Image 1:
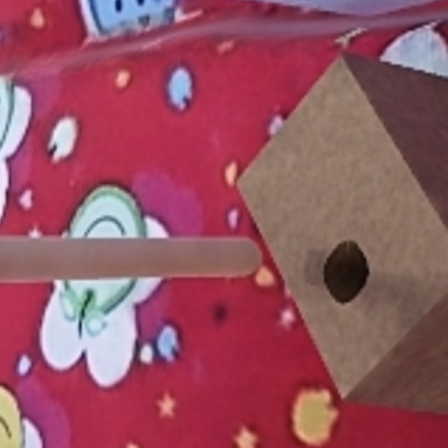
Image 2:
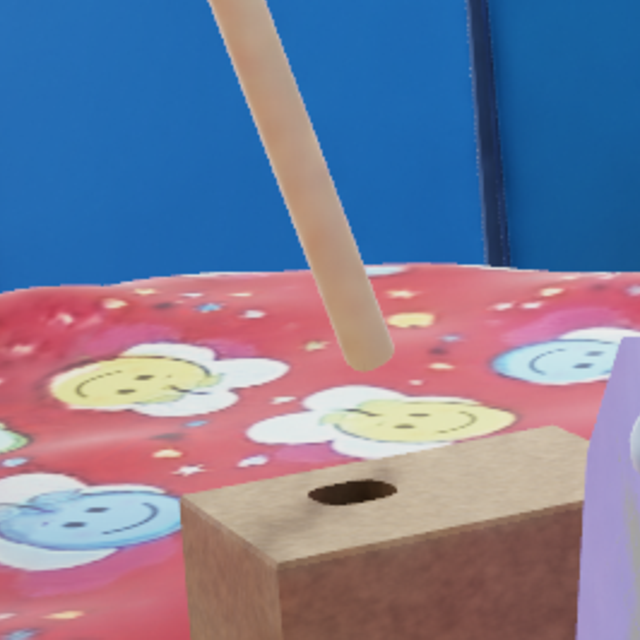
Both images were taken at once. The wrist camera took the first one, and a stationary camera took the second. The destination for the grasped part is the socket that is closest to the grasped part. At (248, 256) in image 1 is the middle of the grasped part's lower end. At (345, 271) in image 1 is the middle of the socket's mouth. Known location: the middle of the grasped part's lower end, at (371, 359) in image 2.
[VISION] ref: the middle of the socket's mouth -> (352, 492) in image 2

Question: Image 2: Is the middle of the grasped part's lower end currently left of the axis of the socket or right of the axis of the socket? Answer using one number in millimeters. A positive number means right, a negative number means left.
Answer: +2.9

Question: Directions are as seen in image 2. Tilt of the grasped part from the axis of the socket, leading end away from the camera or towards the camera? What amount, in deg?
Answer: away, 18°

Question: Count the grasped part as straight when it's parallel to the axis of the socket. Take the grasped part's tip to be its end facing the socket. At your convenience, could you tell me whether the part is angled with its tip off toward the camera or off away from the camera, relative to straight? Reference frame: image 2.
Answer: Away

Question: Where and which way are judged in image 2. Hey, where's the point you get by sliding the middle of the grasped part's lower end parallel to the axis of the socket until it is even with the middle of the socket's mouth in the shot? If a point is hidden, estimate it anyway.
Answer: (380, 473)

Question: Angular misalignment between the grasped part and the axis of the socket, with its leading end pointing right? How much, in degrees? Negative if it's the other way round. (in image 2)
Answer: +14

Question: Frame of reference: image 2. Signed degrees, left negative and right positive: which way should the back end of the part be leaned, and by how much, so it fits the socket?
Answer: +14°

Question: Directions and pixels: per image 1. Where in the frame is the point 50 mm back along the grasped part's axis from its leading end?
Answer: (29, 259)

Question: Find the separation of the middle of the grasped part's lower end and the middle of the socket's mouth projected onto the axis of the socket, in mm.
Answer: 11.4 mm

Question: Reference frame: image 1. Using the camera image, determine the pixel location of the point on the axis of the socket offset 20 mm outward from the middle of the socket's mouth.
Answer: (230, 252)

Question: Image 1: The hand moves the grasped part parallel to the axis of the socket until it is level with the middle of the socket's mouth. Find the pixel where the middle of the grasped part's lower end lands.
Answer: (311, 267)

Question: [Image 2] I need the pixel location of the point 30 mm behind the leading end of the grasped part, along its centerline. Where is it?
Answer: (272, 96)

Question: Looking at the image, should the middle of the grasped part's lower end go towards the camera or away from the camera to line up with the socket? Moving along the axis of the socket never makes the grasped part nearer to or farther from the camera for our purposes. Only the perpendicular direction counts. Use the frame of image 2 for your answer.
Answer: towards

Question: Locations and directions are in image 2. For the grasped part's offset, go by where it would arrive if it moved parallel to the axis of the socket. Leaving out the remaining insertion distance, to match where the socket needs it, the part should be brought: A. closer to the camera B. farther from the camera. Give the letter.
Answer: A
